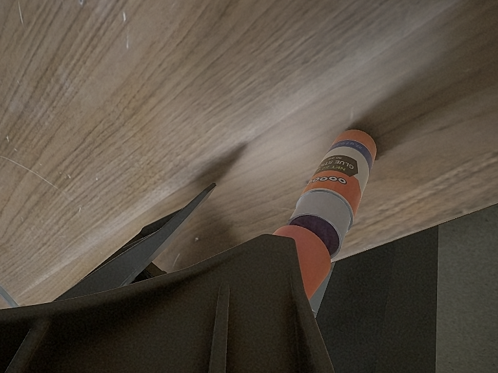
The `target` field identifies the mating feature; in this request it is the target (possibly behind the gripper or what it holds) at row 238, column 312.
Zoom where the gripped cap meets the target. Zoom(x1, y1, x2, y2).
zoom(260, 190, 380, 310)
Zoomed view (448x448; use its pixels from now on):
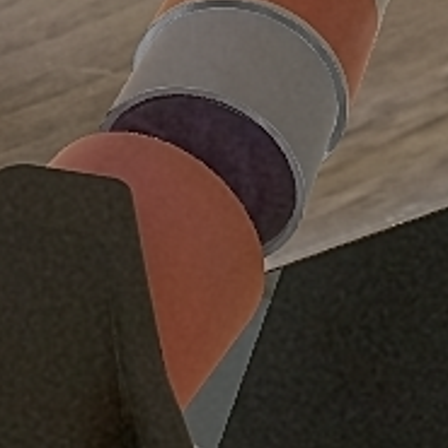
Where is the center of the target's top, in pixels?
[195, 180]
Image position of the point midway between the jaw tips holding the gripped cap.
[33, 288]
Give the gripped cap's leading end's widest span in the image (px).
253 px
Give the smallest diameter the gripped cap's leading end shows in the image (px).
180 px
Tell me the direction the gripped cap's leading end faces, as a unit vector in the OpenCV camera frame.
[0.54, -0.39, 0.74]
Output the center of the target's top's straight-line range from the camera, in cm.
16.9 cm
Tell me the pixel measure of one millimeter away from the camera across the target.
6.9
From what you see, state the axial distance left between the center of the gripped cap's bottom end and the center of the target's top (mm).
9 mm
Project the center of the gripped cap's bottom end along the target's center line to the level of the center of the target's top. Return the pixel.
[171, 192]
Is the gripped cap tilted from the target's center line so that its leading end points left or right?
right
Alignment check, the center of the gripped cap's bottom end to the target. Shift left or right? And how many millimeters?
right, 2 mm
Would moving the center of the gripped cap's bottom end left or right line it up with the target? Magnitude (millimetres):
right, 2 mm
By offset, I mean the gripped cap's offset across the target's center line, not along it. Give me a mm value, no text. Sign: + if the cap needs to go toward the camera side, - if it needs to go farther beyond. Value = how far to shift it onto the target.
3
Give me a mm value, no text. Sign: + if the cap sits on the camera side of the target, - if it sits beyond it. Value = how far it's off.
-3
